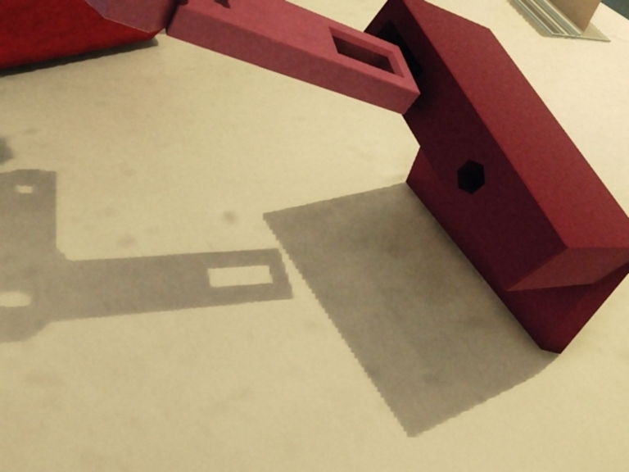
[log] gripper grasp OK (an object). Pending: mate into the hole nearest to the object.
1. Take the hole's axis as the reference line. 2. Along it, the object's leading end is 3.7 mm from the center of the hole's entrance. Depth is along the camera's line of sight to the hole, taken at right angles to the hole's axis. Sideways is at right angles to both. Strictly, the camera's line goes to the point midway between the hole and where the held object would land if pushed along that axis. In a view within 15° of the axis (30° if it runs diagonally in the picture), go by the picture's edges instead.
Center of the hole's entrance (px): [395, 55]
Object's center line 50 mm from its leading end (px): [229, 16]
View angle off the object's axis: 56 deg
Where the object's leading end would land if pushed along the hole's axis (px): [410, 82]
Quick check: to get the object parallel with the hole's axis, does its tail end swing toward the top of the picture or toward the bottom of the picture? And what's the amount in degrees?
Down, 4 deg
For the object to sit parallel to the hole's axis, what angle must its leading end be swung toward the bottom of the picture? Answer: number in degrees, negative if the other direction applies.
-4
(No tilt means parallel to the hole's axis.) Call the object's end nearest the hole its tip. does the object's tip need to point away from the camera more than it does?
yes
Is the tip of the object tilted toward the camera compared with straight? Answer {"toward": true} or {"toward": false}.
{"toward": true}
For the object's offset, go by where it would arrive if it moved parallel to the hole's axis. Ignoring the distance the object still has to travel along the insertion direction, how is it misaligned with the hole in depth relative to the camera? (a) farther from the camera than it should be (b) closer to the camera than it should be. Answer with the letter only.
b
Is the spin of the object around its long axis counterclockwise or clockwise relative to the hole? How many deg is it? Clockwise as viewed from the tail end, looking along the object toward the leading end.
Counterclockwise, 1 deg
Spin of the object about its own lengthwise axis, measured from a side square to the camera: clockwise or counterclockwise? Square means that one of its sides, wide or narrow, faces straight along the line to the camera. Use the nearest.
Clockwise
